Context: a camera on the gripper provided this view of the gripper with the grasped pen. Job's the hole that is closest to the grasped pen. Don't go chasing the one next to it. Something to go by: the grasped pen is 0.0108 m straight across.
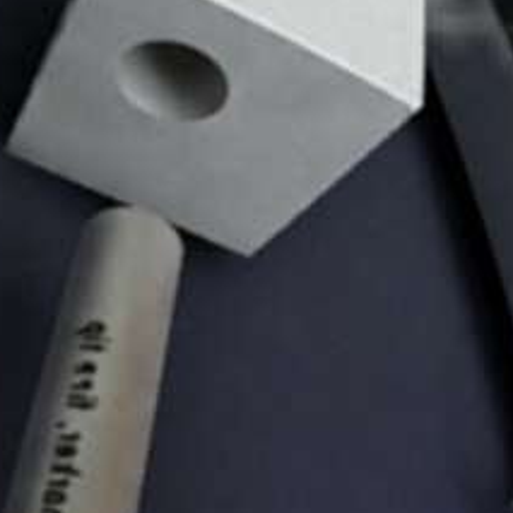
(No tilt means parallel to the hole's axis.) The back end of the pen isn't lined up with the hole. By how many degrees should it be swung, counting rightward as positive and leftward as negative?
-2.1°

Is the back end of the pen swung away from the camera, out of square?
No

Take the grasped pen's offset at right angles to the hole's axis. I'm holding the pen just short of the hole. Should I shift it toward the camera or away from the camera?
I should shift it toward the camera.
